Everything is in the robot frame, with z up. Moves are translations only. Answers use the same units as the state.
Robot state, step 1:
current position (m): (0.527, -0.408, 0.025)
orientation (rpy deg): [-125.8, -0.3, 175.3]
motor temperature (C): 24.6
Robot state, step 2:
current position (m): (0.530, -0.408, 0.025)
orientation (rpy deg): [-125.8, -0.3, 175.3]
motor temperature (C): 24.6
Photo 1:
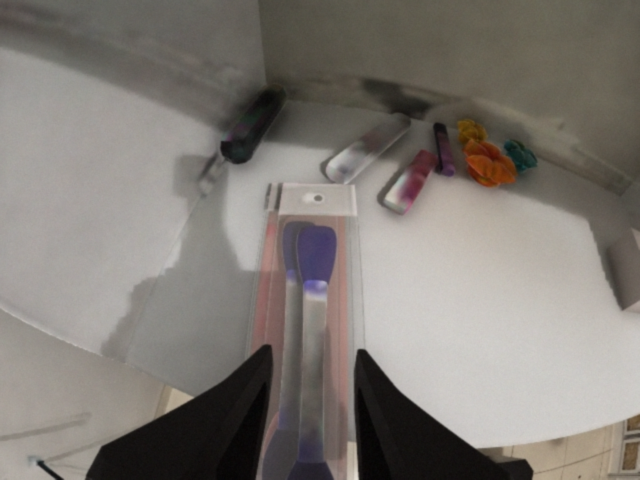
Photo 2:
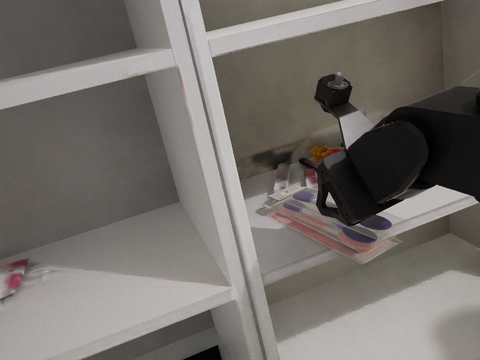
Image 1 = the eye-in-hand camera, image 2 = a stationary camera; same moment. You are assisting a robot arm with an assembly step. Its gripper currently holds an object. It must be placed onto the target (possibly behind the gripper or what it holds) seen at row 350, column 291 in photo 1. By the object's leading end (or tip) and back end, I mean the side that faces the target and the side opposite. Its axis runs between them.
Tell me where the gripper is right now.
(0.530, -0.408, 0.025)
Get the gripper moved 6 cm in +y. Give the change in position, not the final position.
(0.000, 0.060, 0.000)
